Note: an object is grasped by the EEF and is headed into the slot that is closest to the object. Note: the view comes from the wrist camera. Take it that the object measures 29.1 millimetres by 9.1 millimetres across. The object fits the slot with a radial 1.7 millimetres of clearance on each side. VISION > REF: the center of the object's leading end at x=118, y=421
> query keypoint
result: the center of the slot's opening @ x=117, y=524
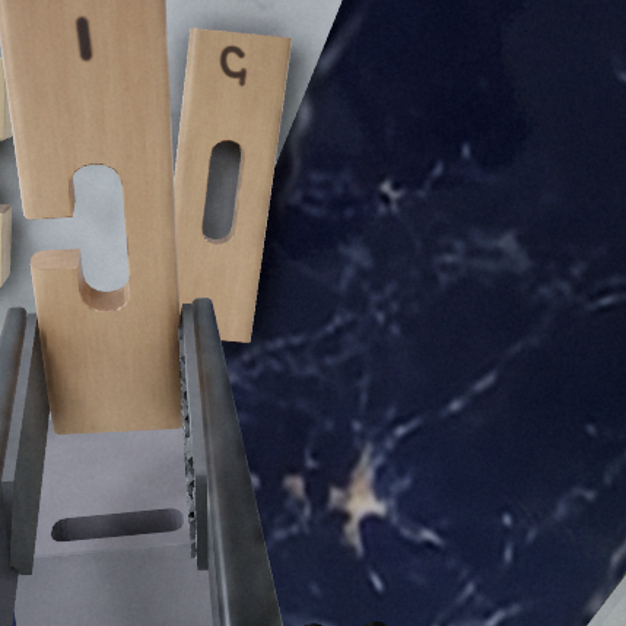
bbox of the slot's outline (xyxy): [50, 508, 183, 541]
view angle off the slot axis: 63°
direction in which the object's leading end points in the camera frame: [0.07, 0.86, 0.51]
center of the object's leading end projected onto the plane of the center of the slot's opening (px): x=134, y=551
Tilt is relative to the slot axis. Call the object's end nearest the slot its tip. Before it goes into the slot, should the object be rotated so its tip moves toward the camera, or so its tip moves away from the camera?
It should be rotated so its tip moves toward the camera.
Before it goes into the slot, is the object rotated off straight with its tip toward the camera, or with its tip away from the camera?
It's rotated with its tip away from the camera.
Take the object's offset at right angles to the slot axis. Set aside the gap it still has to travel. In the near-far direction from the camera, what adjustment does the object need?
Move it farther from the camera.
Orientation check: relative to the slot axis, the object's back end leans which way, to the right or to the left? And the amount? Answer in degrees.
right, 1°
